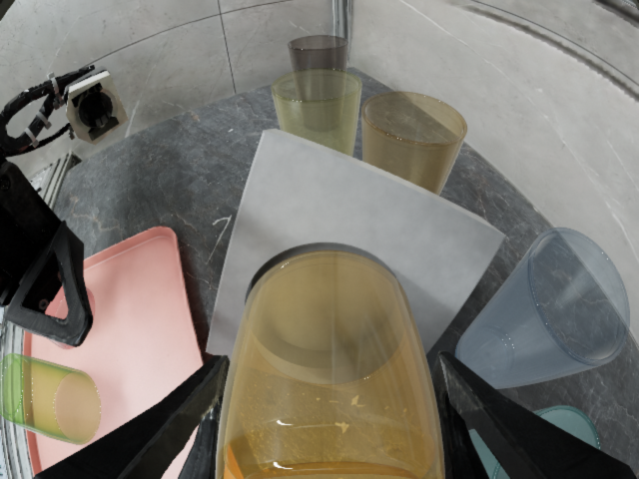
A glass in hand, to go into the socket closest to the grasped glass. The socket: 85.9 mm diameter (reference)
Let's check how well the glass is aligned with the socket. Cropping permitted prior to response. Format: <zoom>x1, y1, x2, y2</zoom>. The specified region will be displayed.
<zoom>130, 119, 490, 479</zoom>
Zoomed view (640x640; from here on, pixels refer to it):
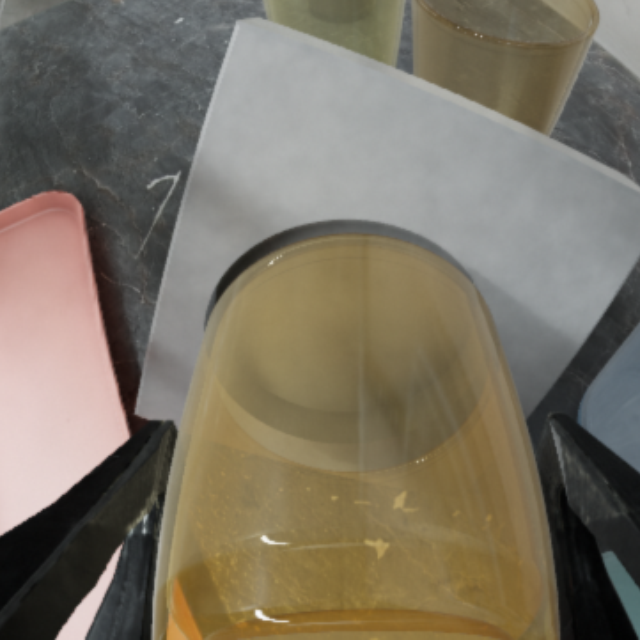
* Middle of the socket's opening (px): (346, 350)
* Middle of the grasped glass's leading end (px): (351, 373)
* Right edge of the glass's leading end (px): (497, 366)
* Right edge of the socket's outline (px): (486, 345)
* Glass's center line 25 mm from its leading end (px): (352, 430)
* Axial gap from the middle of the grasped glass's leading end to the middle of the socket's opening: 10.1 mm
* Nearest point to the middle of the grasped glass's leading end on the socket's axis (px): (346, 372)
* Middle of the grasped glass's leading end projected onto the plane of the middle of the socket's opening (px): (350, 351)
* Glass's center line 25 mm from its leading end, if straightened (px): (352, 438)
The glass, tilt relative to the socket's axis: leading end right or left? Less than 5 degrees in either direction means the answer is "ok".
ok
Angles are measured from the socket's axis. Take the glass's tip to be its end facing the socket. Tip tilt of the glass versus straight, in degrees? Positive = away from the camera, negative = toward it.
+6.7°
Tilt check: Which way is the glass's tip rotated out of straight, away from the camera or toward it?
The tip is rotated 6.7° away from the camera.
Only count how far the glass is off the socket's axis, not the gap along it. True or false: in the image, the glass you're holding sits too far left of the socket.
False
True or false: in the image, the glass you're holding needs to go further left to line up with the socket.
True
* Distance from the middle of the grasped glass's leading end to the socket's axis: 1.4 mm
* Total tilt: 6.7 degrees
